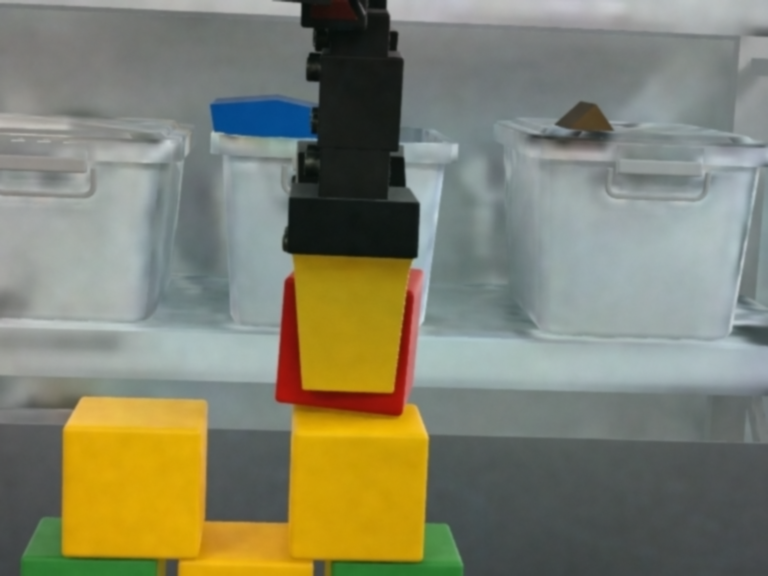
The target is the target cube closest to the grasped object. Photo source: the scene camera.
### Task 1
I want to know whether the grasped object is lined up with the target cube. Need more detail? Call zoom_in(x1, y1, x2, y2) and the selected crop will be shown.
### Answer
zoom_in(220, 270, 460, 510)
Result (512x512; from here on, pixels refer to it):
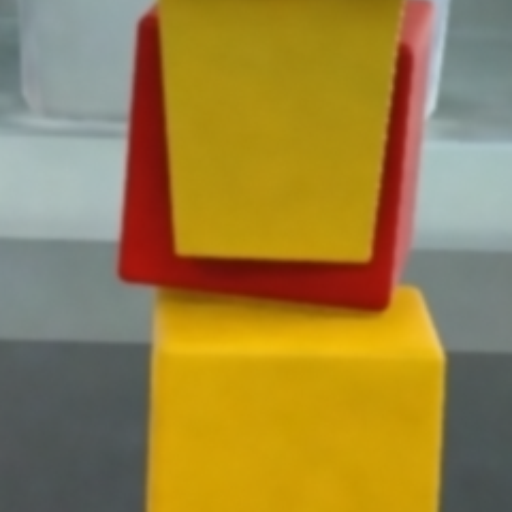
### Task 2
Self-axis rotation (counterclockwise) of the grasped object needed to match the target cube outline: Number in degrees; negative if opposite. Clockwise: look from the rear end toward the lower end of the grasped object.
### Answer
10
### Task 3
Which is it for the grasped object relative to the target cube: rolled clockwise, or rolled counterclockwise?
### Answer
Clockwise
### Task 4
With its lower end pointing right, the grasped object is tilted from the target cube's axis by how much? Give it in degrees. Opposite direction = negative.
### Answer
-3
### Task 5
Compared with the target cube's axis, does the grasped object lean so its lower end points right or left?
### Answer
Left
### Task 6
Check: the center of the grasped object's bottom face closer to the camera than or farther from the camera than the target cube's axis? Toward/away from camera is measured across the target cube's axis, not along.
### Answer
Farther
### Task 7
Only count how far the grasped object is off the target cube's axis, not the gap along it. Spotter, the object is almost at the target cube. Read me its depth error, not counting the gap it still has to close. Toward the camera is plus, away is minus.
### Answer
-15.5 mm
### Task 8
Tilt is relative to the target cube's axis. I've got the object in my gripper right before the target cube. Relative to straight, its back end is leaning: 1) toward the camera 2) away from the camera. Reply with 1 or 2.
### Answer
1
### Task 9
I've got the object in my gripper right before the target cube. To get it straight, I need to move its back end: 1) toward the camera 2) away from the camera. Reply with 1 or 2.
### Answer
2
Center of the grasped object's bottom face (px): (268,265)
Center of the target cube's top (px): (294,313)
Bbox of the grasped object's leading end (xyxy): [114, 218, 412, 316]
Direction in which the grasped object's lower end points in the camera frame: [-0.09, 0.98, 0.20]
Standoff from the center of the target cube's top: 1.7 mm
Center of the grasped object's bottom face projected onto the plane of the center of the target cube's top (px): (268,279)
